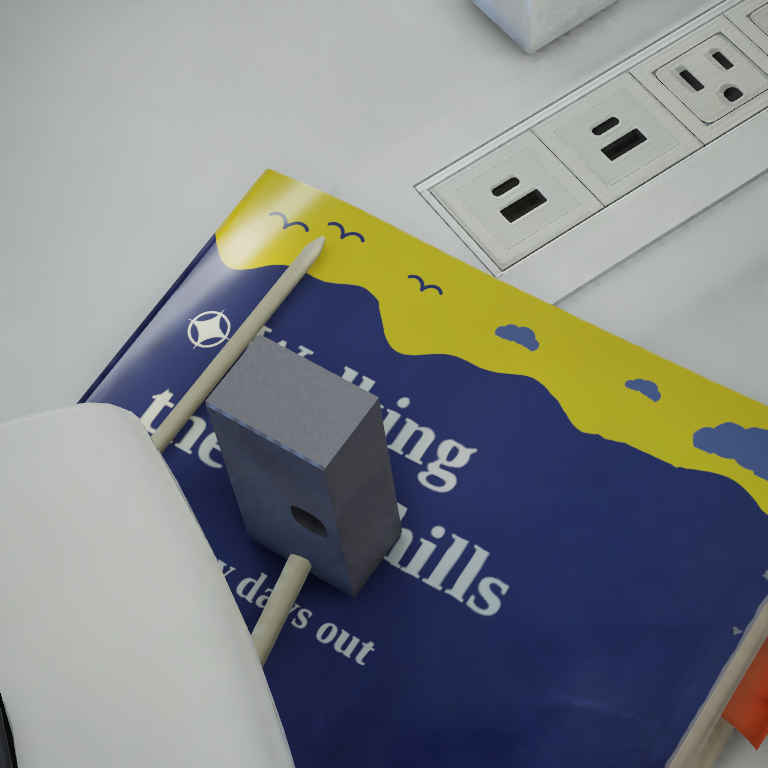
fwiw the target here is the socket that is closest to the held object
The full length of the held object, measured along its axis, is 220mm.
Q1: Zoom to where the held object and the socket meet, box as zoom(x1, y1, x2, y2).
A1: zoom(220, 460, 420, 660)
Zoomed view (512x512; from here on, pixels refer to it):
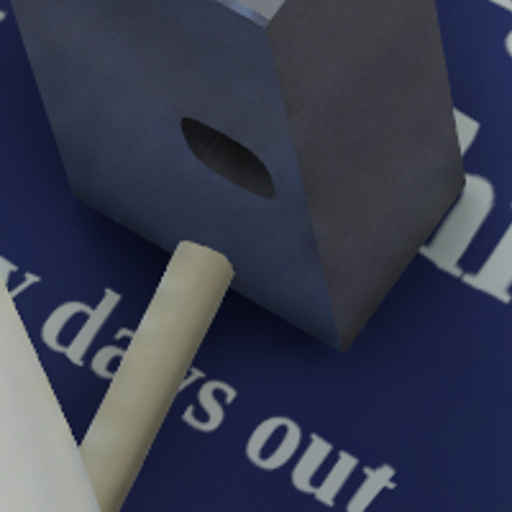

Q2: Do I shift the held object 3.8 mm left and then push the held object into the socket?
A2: Not yet. Tilt the held object's tail end 10 deg left, pivoting on its leading end. Then make that move, and slide it straight in.
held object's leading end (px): [208, 255]
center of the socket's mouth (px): [228, 158]
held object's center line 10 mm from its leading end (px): [160, 353]
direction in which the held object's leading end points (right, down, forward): [0.41, -0.83, 0.37]
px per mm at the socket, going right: 11.1
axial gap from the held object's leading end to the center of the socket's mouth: 7.9 mm
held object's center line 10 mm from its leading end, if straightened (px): [143, 342]
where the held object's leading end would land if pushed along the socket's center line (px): [258, 188]
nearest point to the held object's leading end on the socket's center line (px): [177, 226]
